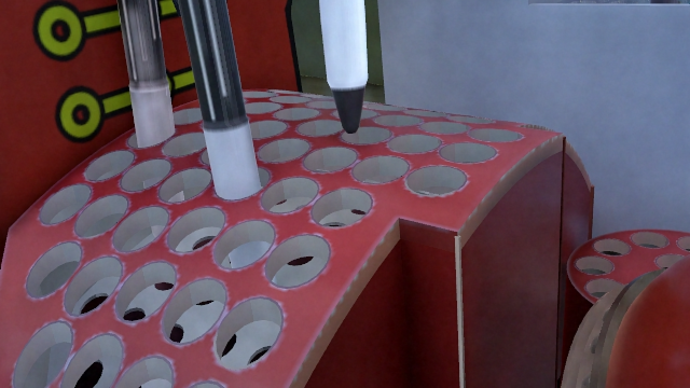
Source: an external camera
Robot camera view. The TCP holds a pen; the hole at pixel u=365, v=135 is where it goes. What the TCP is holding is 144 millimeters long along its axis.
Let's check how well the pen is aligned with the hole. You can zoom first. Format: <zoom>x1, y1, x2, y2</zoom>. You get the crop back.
<zoom>230, 0, 430, 200</zoom>
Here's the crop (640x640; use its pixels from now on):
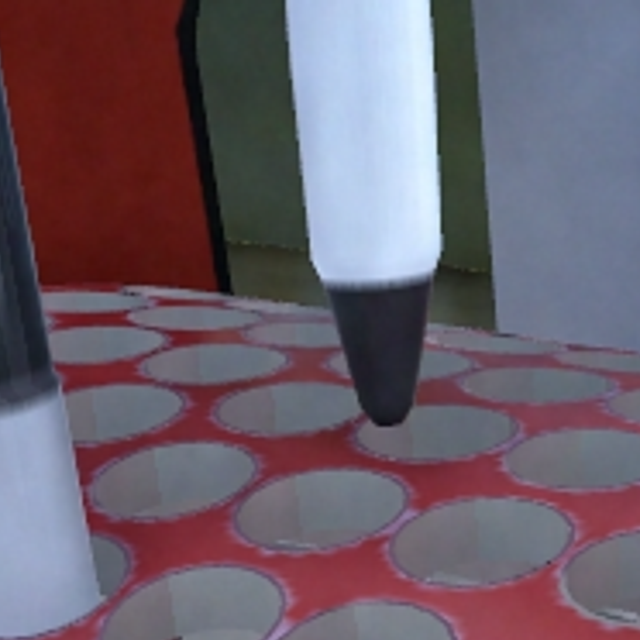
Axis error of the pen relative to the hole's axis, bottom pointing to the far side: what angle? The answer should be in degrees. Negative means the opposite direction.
-6
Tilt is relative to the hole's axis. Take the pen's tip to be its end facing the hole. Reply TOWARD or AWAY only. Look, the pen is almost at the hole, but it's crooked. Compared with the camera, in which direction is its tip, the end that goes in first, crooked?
TOWARD
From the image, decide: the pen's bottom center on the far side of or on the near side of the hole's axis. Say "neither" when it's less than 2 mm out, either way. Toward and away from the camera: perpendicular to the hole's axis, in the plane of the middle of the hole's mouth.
near side
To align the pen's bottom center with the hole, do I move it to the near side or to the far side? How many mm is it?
5.3 mm to the far side
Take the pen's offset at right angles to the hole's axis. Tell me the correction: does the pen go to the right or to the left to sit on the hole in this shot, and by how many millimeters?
To the right, 3.6 millimeters
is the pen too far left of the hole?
yes
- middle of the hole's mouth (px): (435, 432)
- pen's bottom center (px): (389, 423)
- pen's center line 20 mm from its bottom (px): (369, 167)
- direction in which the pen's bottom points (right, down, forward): [0.08, 0.95, 0.30]
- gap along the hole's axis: 2.9 mm
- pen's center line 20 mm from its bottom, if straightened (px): (369, 172)
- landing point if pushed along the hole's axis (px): (391, 457)
